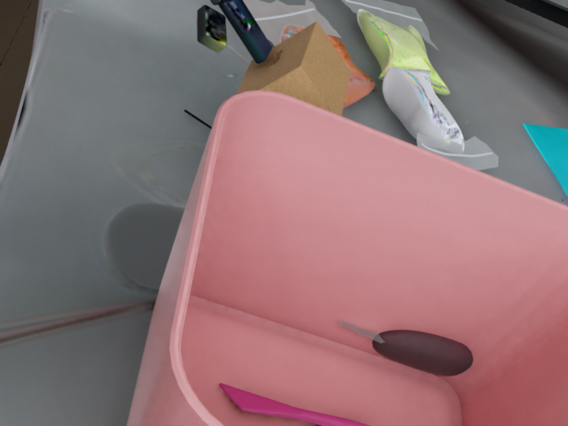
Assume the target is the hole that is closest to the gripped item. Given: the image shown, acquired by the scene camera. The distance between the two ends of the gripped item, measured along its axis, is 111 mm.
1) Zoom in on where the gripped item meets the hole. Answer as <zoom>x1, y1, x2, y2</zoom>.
<zoom>190, 0, 300, 110</zoom>
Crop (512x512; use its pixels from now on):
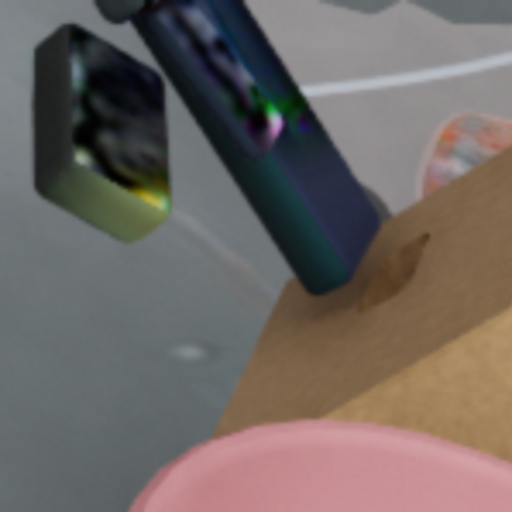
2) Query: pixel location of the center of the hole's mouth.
(393, 274)
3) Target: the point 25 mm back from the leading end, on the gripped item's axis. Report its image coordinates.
(216, 53)
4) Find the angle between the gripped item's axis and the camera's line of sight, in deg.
76°
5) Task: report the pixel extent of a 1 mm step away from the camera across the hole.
2.3
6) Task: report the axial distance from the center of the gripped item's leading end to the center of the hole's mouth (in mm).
3.0 mm
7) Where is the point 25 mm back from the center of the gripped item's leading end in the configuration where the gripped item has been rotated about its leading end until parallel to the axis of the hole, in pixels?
(205, 60)
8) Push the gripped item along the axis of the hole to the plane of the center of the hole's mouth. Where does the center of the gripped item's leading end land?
(367, 290)
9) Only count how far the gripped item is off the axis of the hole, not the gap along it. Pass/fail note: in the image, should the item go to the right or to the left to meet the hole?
To the right
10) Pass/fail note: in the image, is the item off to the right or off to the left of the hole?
Off to the left
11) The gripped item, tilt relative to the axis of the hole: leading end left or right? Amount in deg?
left, 3°
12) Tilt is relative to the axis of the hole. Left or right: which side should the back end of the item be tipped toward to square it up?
Left
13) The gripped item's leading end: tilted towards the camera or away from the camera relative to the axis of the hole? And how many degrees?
away, 1°
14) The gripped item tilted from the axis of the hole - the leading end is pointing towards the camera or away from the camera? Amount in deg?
away, 1°
